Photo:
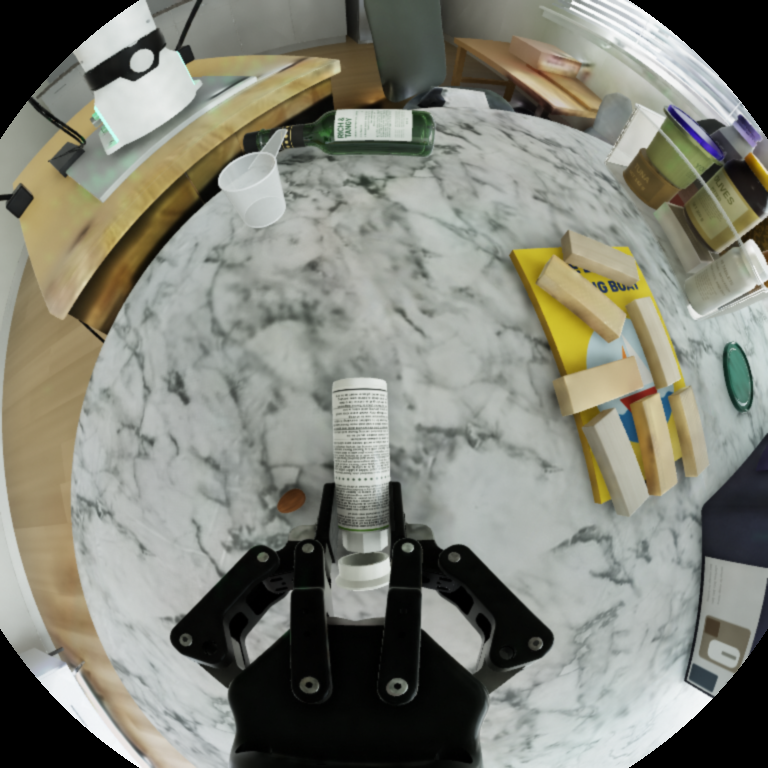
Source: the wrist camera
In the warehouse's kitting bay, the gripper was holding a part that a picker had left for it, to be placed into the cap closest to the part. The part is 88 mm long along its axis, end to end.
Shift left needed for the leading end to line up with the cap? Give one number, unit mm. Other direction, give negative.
2
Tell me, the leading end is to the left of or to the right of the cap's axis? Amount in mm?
right, 2 mm
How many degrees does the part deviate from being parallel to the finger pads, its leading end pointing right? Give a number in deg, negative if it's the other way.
0.7
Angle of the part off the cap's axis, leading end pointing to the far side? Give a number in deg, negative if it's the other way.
5.5
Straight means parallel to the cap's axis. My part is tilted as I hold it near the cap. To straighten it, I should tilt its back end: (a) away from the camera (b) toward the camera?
a
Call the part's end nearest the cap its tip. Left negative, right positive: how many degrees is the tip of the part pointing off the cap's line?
-4.5°
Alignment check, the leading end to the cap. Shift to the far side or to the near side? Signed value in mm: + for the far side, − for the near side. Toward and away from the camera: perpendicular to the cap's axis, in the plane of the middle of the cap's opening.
9
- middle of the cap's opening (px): (363, 558)
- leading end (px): (365, 545)
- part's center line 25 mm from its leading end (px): (363, 501)
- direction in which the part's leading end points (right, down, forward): [0.03, 0.99, -0.16]
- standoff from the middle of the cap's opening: 10 mm
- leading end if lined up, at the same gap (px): (360, 542)
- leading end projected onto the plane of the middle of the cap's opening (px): (367, 562)
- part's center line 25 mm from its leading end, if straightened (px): (359, 501)
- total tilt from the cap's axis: 7.1°
